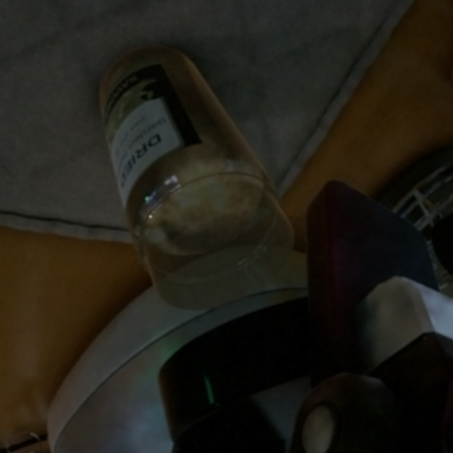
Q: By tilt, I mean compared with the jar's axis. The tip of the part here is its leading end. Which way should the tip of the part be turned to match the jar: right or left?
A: Left

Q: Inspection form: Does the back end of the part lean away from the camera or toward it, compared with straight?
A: The back end leans 2.2° away from the camera.

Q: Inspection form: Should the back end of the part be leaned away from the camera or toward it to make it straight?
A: The back end should be leaned 2.2° toward the camera.

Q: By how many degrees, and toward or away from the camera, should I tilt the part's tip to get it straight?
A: 2.2 degrees, away from the camera.

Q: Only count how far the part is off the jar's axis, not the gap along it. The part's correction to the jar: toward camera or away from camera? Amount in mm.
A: Away from camera, 10.3 mm.

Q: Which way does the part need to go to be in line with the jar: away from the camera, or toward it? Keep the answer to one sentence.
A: It needs to go away from the camera.
